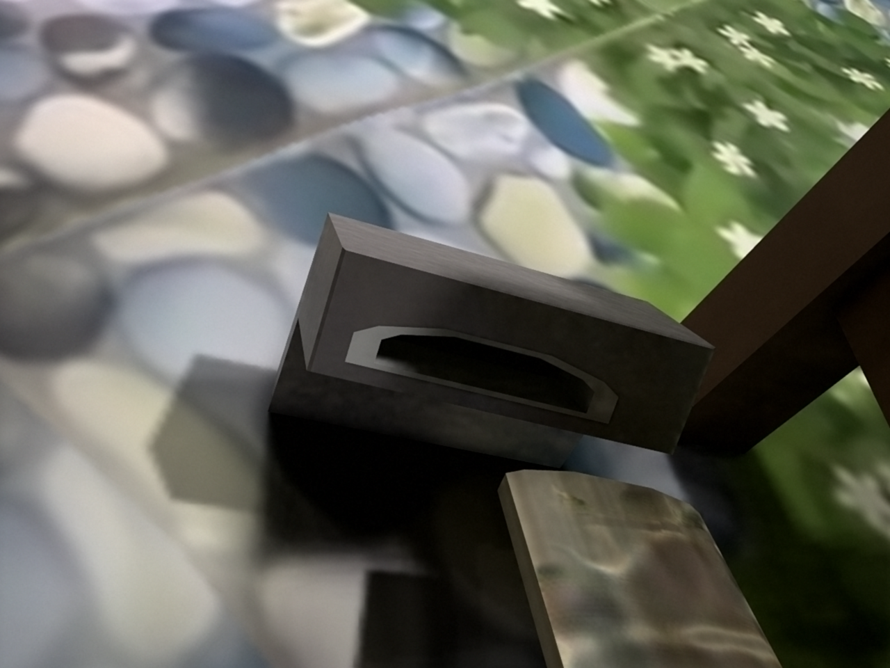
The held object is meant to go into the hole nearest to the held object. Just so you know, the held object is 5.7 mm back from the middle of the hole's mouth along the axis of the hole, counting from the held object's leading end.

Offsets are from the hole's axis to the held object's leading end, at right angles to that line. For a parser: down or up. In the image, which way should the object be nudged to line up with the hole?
up
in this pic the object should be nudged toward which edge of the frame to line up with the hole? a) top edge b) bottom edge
a
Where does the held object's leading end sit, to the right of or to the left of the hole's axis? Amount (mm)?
23.9 mm right
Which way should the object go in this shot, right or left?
It should go left.
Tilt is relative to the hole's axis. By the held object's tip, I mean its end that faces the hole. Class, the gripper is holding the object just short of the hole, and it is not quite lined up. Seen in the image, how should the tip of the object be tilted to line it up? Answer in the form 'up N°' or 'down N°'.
down 13°
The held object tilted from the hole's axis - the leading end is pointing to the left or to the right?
Right
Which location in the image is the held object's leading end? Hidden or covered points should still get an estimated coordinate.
(604, 495)
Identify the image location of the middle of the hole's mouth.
(490, 368)
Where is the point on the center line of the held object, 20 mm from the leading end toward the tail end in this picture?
(633, 563)
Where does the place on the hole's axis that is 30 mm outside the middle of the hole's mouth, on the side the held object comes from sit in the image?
(532, 426)
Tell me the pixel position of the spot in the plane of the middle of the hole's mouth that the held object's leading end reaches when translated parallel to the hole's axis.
(595, 483)
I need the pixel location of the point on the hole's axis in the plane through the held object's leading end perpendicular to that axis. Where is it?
(497, 378)
